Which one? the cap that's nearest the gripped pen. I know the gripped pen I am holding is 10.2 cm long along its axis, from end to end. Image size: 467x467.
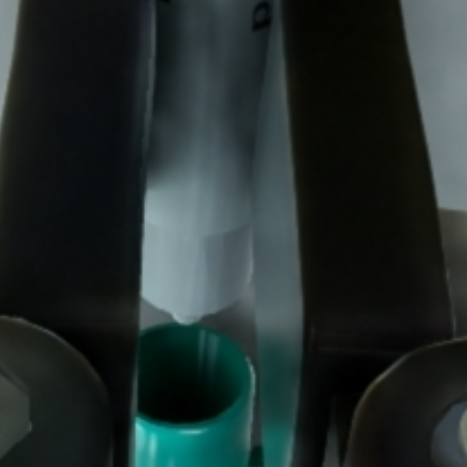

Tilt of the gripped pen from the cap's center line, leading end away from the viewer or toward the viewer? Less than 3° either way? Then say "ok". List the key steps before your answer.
If it were straight, the gripped pen would be seen about 45° from end-on
It's seen about 36° from end-on
Its tail end leans 45 - 36 = 9° toward the viewer, so its leading end points away from the viewer
Final answer: Away

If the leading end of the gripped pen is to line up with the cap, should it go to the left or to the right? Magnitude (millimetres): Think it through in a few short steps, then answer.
Leading end at (187, 317), cap at (180, 374)
Gap along the axis ≈ 6.9 mm
Pushed straight in, it lands at (183, 376)
Its miss has a component of 3.9 px to the right
Scale that way ≈ 12.09 px/mm
Offset = 3.9 / 12.09 = 0.3 mm
Final answer: 0.3 mm left

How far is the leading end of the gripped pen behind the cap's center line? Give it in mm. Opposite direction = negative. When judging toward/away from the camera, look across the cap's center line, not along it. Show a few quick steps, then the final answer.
Leading end at (187, 317), cap at (180, 374)
Gap along the axis ≈ 6.9 mm
Pushed straight in, it lands at (183, 376)
Its miss has a component of 2.6 px toward the viewer
Scale that way ≈ 8.99 px/mm
Offset = 2.6 / 8.99 = 0.3 mm
Final answer: -0.3

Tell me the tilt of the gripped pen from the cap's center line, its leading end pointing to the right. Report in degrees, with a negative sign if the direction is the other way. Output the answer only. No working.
0
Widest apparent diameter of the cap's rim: 130 px
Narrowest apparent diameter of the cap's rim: 96 px
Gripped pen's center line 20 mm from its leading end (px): (198, 149)
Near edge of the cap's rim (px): (177, 424)
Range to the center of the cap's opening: 13.1 cm
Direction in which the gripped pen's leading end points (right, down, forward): [-0.08, 0.69, 0.72]
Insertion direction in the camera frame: [-0.07, 0.80, 0.60]
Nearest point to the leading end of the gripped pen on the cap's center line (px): (183, 314)
